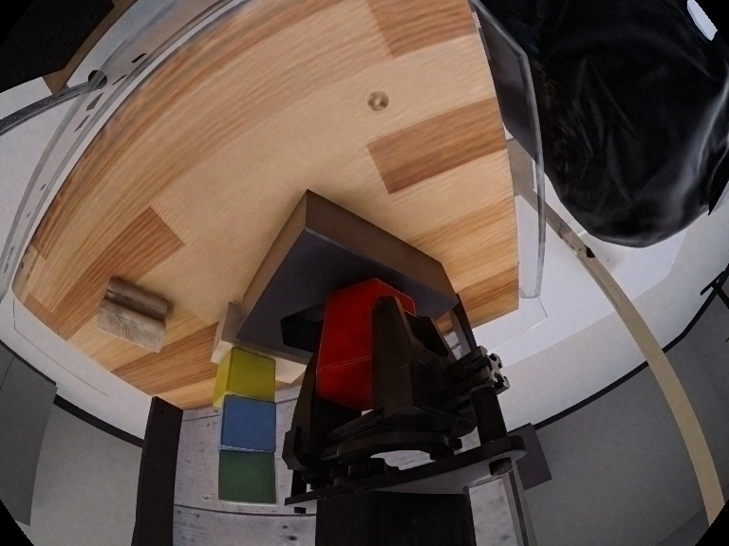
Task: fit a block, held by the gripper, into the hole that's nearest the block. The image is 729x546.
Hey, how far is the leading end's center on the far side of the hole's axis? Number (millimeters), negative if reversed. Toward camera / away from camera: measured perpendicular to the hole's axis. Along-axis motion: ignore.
-20.2

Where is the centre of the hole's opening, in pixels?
(318,331)

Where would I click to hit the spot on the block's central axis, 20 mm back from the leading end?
(368,347)

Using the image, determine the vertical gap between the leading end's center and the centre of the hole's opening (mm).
6.9

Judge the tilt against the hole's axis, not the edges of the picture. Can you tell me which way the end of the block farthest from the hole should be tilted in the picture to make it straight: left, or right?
Right

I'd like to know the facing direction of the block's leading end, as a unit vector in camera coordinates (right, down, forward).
[0.01, -0.61, 0.79]

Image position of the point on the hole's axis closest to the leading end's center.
(319,342)

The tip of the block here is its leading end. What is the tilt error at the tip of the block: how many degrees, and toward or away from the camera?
5° away from the camera

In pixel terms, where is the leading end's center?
(368,313)

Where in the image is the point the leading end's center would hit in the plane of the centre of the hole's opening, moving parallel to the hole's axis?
(366,301)
